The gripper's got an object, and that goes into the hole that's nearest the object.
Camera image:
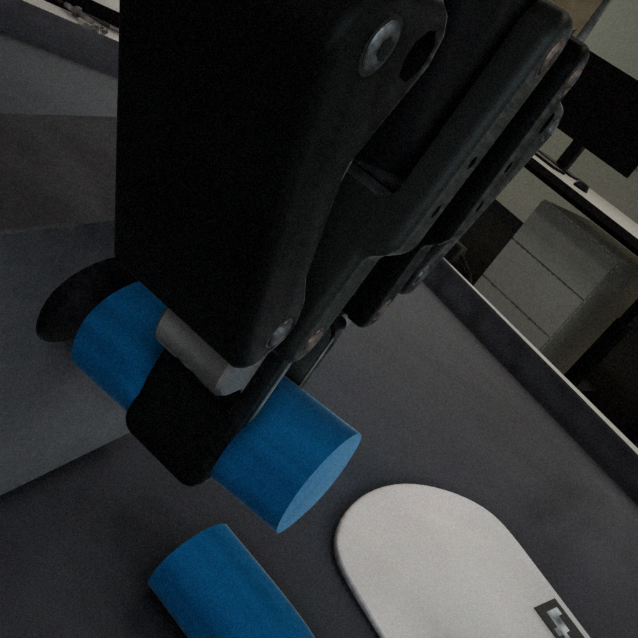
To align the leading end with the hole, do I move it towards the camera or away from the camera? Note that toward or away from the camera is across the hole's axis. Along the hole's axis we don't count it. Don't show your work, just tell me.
Towards
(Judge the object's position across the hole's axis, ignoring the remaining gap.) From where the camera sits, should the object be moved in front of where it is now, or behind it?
in front
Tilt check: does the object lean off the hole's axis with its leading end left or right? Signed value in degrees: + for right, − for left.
-5
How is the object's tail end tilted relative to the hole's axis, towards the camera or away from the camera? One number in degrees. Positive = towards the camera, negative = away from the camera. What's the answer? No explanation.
+3
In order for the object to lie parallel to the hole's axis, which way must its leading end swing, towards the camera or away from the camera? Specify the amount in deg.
3 degrees towards
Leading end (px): (126, 323)
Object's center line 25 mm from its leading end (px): (205, 388)
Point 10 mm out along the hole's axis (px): (125, 327)
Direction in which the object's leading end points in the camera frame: [-0.77, -0.57, 0.30]
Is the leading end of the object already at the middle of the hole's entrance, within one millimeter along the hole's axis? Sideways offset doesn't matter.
No
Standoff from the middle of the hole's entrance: 8 mm
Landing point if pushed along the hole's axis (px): (103, 300)
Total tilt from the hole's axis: 6 degrees
